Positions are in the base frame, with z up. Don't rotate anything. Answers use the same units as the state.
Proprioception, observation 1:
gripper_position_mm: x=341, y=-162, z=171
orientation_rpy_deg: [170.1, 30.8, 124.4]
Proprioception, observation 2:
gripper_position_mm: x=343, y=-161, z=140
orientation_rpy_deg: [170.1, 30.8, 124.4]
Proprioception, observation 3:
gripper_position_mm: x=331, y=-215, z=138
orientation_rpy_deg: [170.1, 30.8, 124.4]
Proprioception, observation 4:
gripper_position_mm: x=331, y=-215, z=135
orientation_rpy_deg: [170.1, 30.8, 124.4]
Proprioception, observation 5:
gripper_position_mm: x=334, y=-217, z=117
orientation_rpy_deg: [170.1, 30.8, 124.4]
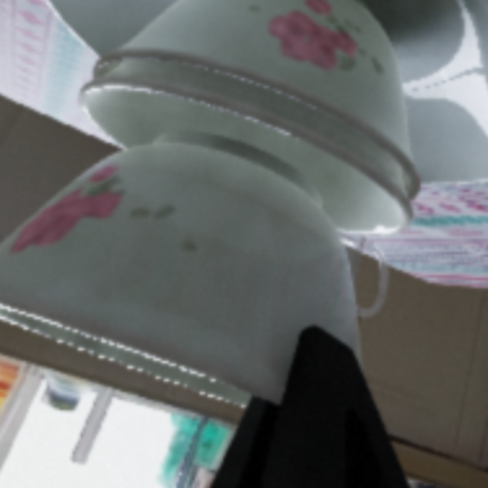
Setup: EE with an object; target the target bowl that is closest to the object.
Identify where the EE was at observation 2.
x=343, y=-161, z=140

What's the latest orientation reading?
[170.1, 30.8, 124.4]
